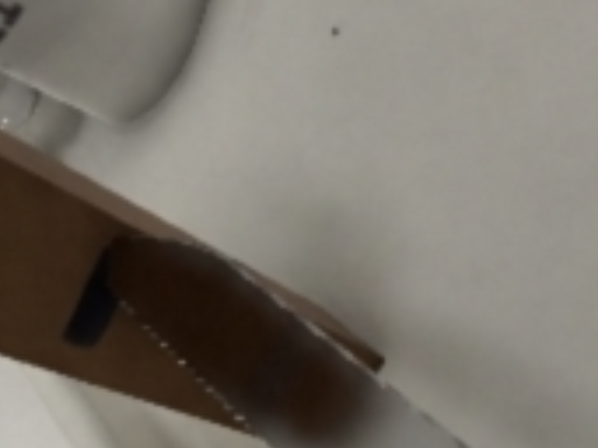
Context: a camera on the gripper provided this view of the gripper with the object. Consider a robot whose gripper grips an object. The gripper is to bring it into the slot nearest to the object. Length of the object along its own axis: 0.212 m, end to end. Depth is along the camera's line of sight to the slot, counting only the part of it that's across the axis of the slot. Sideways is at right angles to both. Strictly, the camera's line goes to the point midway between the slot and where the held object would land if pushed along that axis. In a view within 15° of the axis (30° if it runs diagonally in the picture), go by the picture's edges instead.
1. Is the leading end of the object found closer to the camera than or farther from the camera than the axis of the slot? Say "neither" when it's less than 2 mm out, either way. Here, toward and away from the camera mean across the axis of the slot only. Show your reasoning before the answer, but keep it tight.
Leading end at x=113, y=245, slot at x=100, y=299
Gap along the axis ≈ 1.1 mm
Pushed straight in, it lands at x=110, y=242
Its miss has a component of 35.3 px closer to the camera
Scale that way ≈ 6.09 px/mm
Offset = 35.3 / 6.09 = 5.8 mm
=> Closer

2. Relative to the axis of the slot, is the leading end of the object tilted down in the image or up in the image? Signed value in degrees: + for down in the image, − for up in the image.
2

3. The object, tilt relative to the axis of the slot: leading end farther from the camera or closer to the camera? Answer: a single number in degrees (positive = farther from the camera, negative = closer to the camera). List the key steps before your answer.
If it were straight, the object would be seen about 30° from end-on
It's seen about 30° from end-on
Its rear end leans 30 - 30 = 0°
=> 0

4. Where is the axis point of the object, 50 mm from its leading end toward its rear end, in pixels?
x=279, y=389

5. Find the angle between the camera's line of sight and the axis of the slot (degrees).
31 degrees
